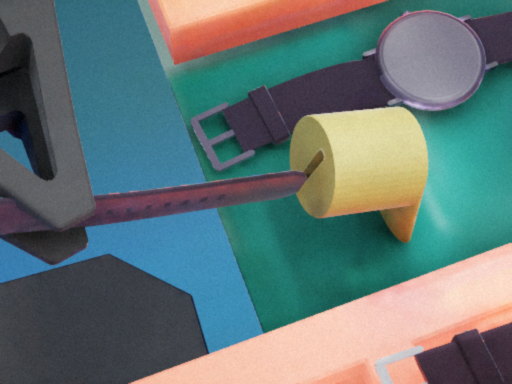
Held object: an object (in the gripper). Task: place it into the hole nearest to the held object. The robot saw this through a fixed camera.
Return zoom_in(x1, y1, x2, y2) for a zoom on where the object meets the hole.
zoom_in(90, 30, 380, 320)
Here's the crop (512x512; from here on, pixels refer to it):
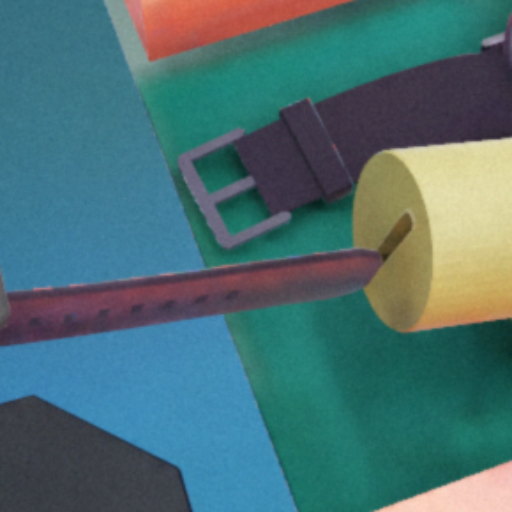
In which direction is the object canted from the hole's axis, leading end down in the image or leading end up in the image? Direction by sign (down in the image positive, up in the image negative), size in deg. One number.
+1
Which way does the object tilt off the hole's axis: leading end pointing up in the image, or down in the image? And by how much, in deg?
Down, 1°
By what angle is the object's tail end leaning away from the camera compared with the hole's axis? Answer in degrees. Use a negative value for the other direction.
+1
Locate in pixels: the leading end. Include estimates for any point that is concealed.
(373, 270)
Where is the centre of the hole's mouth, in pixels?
(390, 241)
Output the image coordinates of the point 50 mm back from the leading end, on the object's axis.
(130, 294)
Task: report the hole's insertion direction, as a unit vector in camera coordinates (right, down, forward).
[0.92, -0.11, 0.38]
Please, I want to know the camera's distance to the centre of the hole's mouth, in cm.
36.0 cm
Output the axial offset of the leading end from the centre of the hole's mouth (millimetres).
5.6 mm
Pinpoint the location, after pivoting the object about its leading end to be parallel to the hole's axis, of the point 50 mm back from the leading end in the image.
(133, 299)
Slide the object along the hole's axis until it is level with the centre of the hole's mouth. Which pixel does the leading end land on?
(398, 267)
